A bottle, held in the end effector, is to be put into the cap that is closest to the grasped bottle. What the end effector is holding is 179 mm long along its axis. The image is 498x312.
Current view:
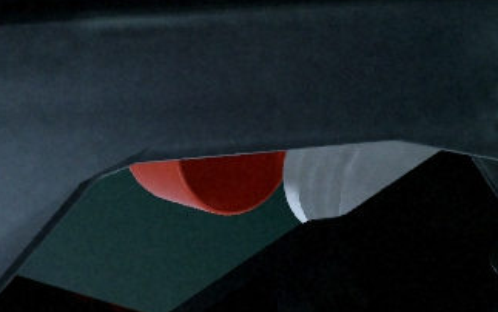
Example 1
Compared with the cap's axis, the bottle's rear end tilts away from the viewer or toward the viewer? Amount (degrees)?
4 degrees toward

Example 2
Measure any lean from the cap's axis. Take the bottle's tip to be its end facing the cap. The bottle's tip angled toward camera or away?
away
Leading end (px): [333, 160]
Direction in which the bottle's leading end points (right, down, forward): [-0.56, -0.21, 0.80]

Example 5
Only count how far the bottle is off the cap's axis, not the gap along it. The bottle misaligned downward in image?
Yes

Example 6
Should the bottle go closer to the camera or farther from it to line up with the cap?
Closer

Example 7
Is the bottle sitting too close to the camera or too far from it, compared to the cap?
Too far
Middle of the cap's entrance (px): [238, 135]
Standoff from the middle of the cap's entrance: 15 mm
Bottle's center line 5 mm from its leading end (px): [351, 168]
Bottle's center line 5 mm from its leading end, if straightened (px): [354, 164]
